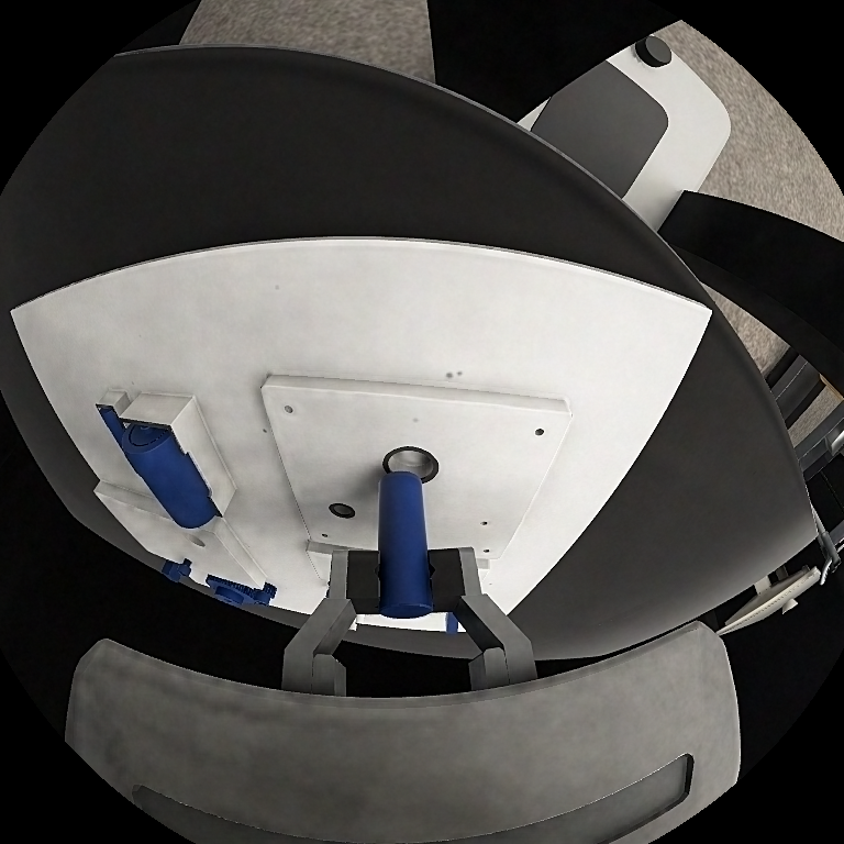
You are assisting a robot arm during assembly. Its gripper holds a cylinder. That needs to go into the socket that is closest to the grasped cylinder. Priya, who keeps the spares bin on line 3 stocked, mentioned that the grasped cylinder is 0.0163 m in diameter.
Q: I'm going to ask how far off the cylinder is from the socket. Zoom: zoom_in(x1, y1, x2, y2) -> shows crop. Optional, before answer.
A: zoom_in(280, 390, 530, 640)
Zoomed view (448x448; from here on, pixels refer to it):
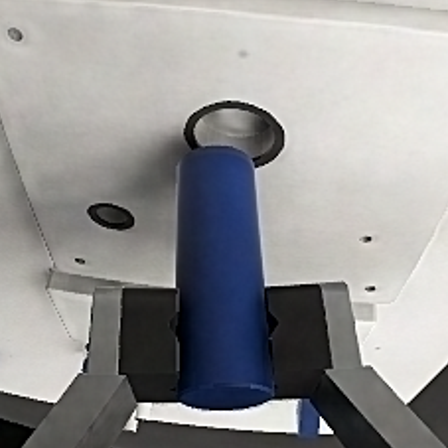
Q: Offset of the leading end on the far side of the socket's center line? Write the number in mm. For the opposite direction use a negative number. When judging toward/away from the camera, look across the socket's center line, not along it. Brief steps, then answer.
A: Leading end at (215,167), socket at (234,137)
Gap along the axis ≈ 7.3 mm
Pushed straight in, it lands at (219,141)
Its miss has a component of 6.4 px away from the camera
Scale that way ≈ 2.99 px/mm
Offset = 6.4 / 2.99 = 2.1 mm
=> 2.1
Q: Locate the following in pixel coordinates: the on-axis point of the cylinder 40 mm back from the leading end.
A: (222,346)
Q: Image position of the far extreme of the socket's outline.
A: (230,162)
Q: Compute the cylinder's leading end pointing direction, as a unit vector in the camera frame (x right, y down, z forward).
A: [-0.07, -0.66, 0.75]
